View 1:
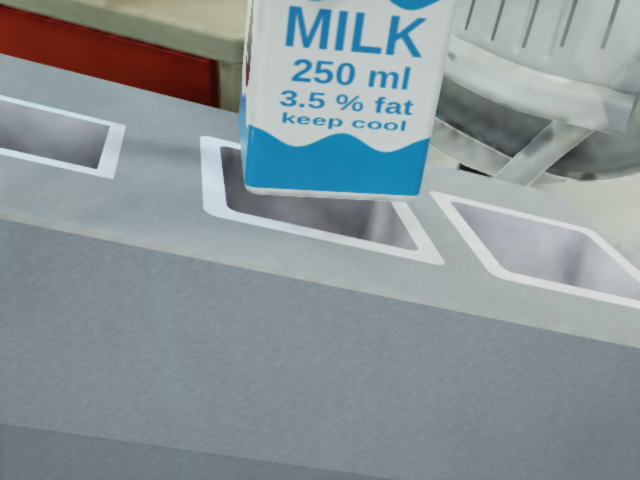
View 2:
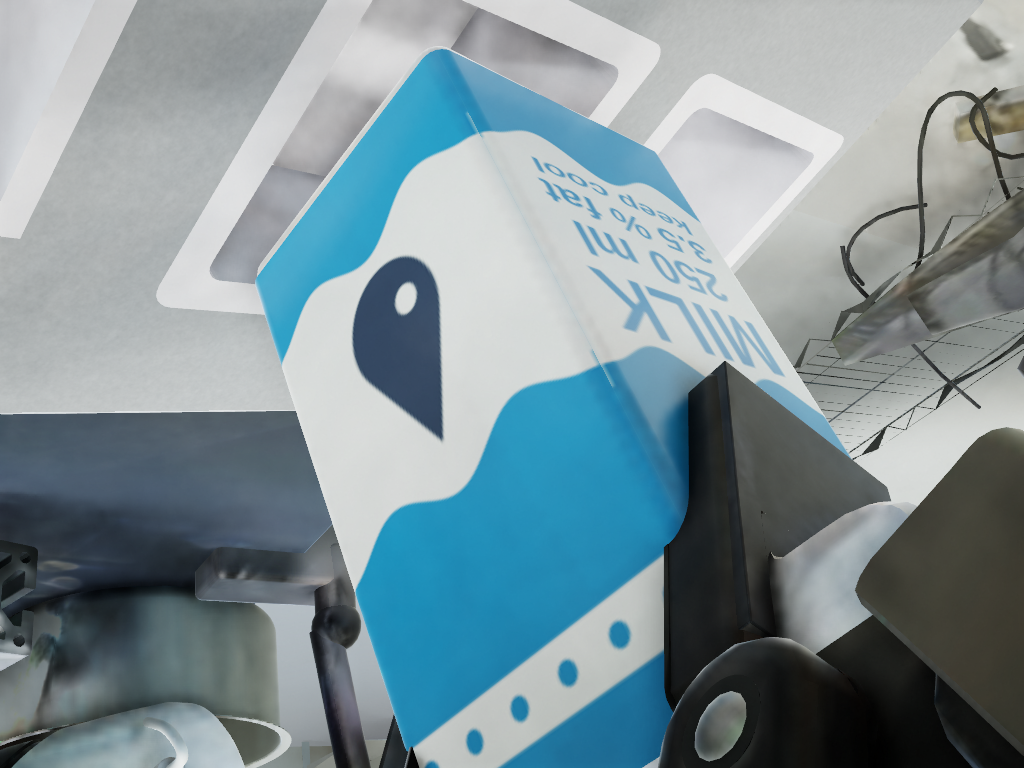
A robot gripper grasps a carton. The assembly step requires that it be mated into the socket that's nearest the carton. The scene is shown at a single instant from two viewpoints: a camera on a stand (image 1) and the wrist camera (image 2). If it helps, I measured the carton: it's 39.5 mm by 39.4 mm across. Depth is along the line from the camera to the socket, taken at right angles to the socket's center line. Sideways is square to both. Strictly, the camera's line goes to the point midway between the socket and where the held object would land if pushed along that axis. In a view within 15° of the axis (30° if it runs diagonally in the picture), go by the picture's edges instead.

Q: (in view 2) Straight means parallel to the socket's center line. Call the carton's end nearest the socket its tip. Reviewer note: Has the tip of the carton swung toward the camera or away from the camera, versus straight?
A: The tip has swung 7° away from the camera.

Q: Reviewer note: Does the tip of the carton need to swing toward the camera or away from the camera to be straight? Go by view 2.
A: The tip needs to swing 7° toward the camera.

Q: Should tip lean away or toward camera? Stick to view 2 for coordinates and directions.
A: toward

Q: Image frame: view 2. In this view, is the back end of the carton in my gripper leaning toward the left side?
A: Yes

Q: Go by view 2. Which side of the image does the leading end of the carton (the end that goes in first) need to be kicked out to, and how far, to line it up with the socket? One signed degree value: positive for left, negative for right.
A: 9°

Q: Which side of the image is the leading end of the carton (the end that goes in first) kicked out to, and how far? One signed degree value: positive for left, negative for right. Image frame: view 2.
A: -9°
